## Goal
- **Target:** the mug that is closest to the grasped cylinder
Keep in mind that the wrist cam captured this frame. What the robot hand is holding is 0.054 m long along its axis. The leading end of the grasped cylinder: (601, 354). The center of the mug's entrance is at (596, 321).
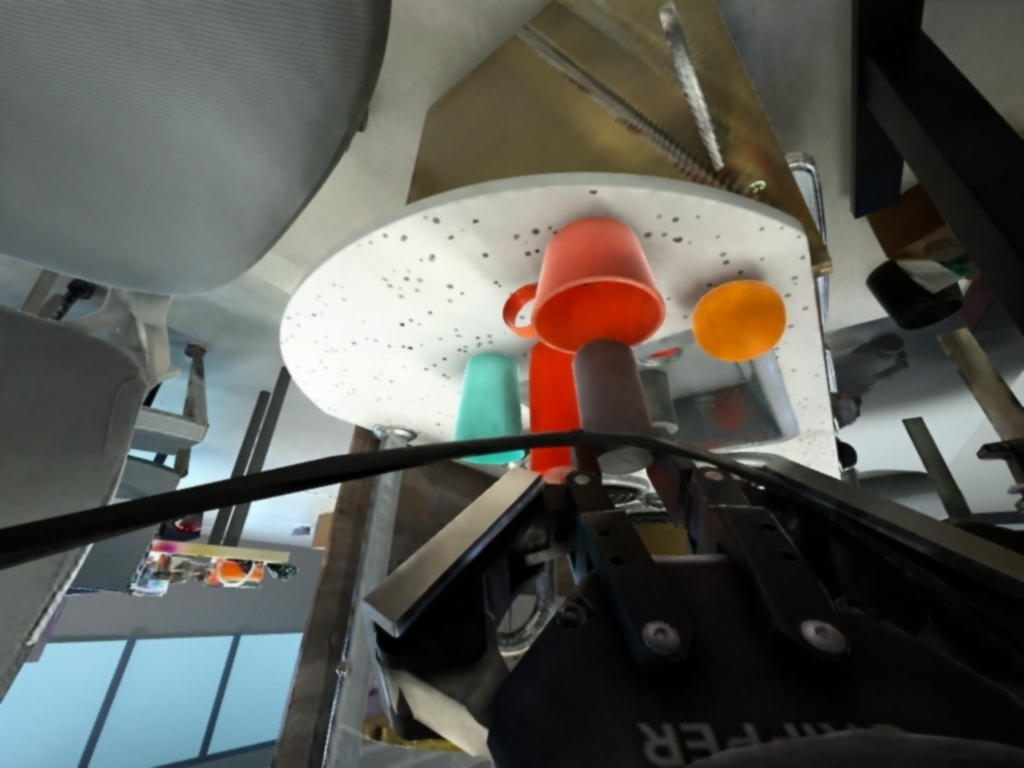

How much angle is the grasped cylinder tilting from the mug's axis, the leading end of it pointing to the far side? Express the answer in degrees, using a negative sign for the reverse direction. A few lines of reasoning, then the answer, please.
If it were straight, the grasped cylinder would be seen about 59° from end-on
It's seen about 50° from end-on
Its back end leans 59 - 50 = 9° to the near side, so its leading end points to the far side
Final answer: 9
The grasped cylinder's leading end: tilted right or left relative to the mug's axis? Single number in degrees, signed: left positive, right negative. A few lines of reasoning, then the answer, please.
Leading end at (601, 354)
50 mm back along its center line: (621, 452)
If it were straight, that would be at (610, 461)
The difference has a component of 11.4 px right
At about 2.62 px/mm, that's 11.4 / 2.62 = 4.4 mm
Its back end leans asin(4.4 / 50) = 5° that way, so its leading end points left
Final answer: 5
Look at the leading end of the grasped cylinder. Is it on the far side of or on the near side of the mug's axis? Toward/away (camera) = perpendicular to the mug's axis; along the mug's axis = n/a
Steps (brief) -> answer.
Leading end at (601, 354), mug at (596, 321)
Gap along the axis ≈ 9.6 mm
Pushed straight in, it lands at (600, 337)
Its miss has a component of 15.6 px to the far side
Scale that way ≈ 1.26 px/mm
Offset = 15.6 / 1.26 = 12.4 mm
Final answer: Far side
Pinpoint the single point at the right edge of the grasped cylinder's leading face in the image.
(629, 350)
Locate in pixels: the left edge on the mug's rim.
(536, 328)
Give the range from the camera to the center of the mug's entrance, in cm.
18.9 cm
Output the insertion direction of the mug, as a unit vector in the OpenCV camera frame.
[0.03, -0.89, 0.46]
